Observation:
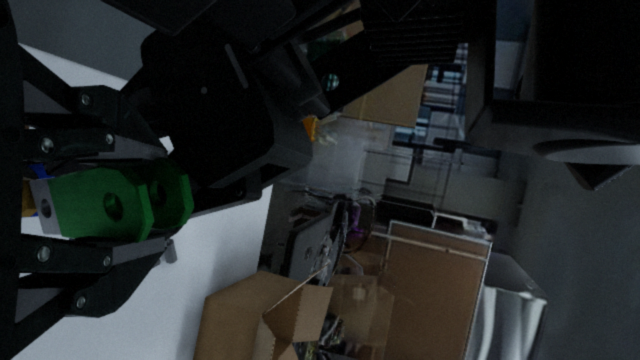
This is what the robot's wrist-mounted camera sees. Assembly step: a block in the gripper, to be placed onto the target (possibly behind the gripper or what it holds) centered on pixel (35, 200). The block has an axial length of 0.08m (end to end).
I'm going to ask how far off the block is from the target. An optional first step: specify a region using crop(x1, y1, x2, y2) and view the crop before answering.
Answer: crop(10, 120, 170, 280)
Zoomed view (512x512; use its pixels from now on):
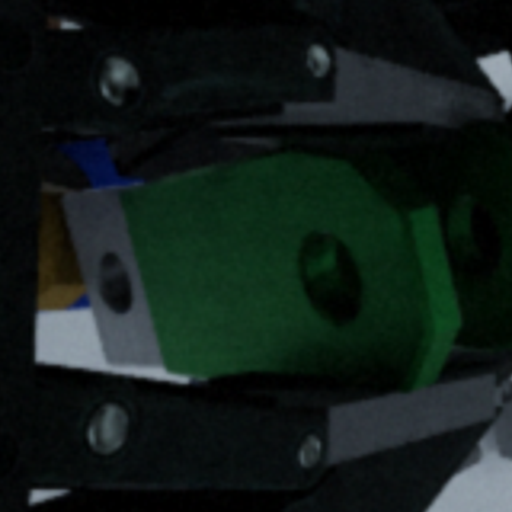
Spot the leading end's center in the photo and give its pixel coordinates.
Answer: [154, 265]
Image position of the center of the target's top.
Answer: [81, 258]
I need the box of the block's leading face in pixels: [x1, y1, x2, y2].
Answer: [57, 170, 240, 368]
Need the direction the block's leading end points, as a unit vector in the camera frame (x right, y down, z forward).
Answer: [-0.87, 0.06, 0.49]
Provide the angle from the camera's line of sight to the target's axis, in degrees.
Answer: 39 deg
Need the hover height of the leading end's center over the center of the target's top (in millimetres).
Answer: 7.1 mm
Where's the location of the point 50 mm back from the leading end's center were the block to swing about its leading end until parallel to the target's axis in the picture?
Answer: [421, 341]
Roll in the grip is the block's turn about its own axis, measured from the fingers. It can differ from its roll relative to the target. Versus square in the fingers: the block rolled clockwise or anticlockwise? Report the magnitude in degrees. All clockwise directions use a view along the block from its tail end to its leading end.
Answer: Anticlockwise, 14 deg
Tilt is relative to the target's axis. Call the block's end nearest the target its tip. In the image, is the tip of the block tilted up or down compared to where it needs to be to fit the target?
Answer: down
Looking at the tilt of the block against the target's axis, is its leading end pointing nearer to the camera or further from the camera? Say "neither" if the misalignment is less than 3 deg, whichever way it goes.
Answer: Further
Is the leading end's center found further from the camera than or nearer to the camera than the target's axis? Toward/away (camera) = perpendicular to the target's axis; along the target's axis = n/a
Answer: Further
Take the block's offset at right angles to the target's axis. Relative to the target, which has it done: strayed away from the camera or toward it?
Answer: away
